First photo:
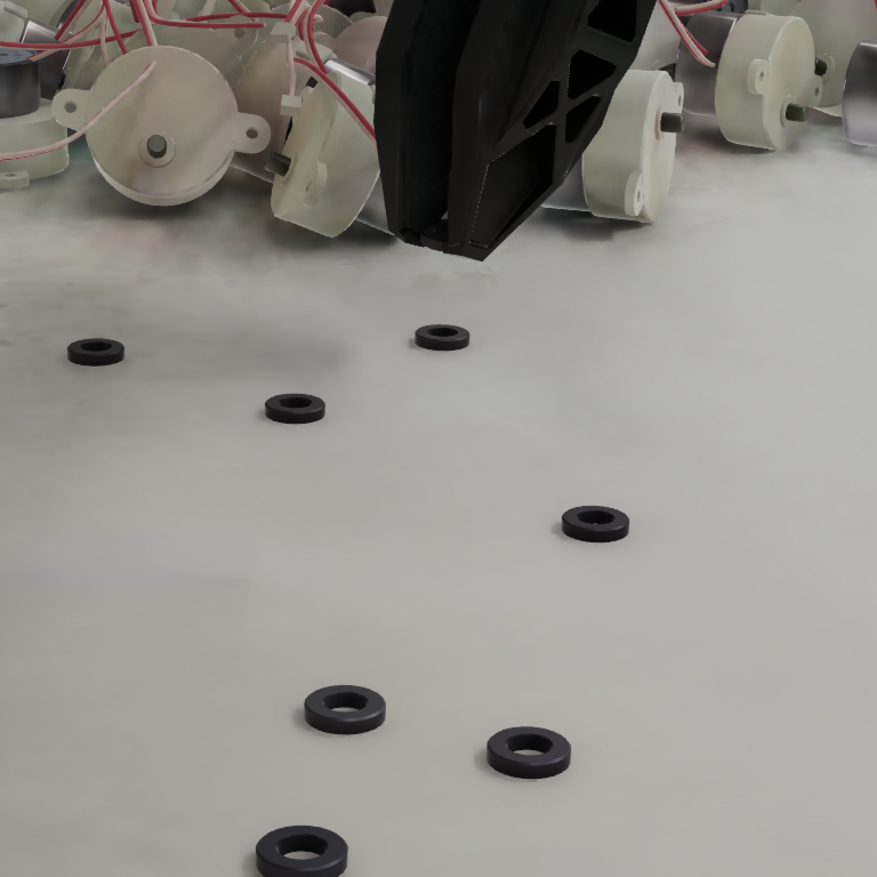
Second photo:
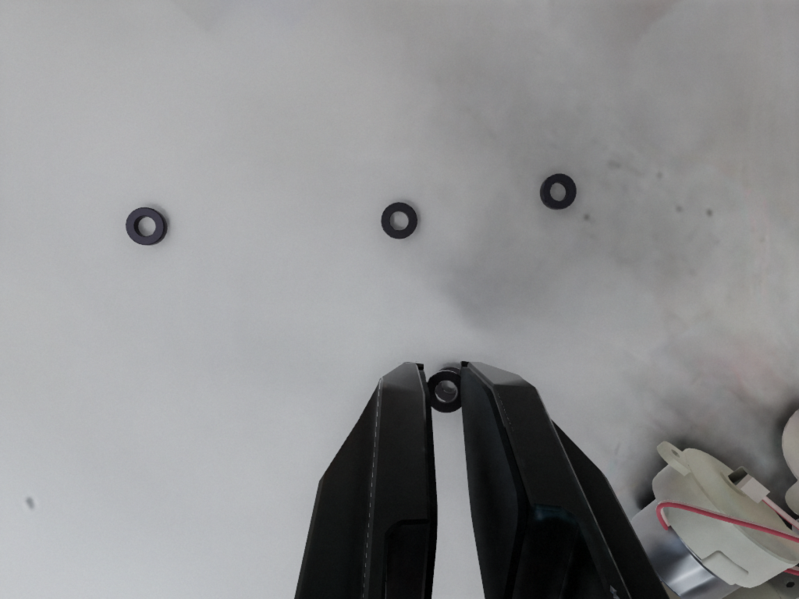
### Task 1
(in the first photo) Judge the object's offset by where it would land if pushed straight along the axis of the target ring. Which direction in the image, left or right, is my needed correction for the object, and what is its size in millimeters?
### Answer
Left, 0.7 mm

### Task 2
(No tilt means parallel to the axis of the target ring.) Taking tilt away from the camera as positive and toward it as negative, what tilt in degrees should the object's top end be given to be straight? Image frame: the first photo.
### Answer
+8.4°

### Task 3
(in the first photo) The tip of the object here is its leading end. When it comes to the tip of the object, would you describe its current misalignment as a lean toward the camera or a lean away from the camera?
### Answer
Away

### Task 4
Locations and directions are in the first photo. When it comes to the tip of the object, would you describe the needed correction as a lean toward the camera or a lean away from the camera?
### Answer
Toward

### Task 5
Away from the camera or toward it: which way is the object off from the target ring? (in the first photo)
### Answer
toward

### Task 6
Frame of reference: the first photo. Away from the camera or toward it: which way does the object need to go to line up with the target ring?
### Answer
away
